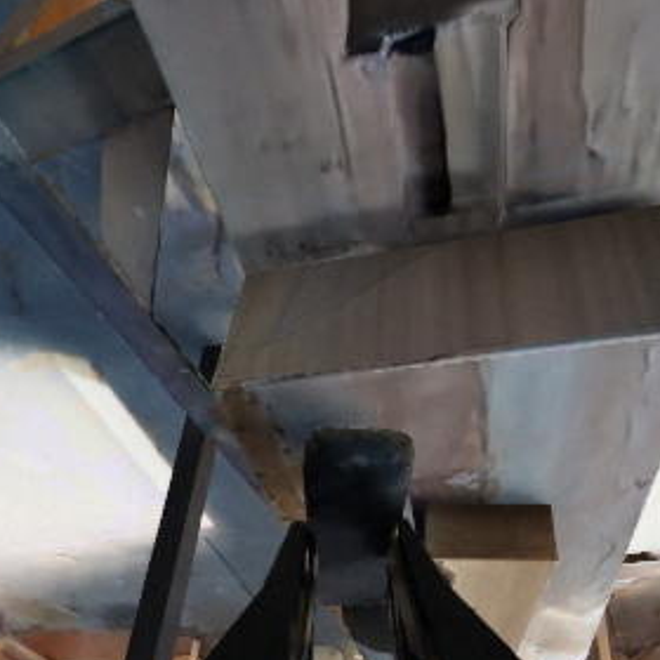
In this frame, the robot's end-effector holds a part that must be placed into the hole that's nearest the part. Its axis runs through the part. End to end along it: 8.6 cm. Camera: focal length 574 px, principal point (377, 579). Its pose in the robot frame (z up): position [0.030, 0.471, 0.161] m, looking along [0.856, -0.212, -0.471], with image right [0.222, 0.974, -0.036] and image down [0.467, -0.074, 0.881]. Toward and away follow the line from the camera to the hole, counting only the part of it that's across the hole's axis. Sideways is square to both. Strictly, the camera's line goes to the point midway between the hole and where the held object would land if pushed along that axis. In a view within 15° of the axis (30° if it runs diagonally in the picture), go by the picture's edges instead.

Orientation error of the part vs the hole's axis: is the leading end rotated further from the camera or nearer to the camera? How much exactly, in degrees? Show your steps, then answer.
Leading end at (349, 604)
50 mm back along its center line: (354, 523)
If it were straight, that would be at (298, 522)
The difference has a component of 21.1 px nearer to the camera
At about 3.03 px/mm, that's 21.1 / 3.03 = 7.0 mm
Its rear end leans asin(7.0 / 50) = 8° that way, so its leading end points further from the camera
Answer: further, 8°
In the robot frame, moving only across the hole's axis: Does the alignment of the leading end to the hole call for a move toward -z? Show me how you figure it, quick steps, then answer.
Move to the right ≈ 14.7 mm, along [0.00, 0.89, -0.45]
Move further from the camera ≈ -4.7 mm, along [0.00, -0.45, -0.89]
z: 14.7 × -0.45 + -4.7 × -0.89 = -2.4 mm
Answer: yes
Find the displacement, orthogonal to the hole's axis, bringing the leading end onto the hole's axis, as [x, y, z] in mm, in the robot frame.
[0.0, 15.2, -2.5]
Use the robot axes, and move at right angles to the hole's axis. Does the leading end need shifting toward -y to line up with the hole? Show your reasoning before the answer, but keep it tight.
Move to the right ≈ 14.7 mm, along [0.00, 0.89, -0.45]
Move further from the camera ≈ -4.7 mm, along [0.00, -0.45, -0.89]
y: 14.7 × 0.89 + -4.7 × -0.45 = 15.2 mm
Answer: no
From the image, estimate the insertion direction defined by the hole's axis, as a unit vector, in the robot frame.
[1.00, 0.00, 0.00]
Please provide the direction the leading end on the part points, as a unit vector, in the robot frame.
[0.96, -0.29, -0.01]
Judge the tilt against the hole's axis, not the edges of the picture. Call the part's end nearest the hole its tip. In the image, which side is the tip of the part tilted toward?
Left
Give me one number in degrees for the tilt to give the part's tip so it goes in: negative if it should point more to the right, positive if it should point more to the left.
-15°
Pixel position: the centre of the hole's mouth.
(395, 599)
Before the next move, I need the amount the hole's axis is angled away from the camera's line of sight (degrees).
29°
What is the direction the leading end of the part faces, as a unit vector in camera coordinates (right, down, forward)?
[-0.07, 0.46, 0.89]
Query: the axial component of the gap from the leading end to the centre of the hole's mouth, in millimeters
3.9 mm
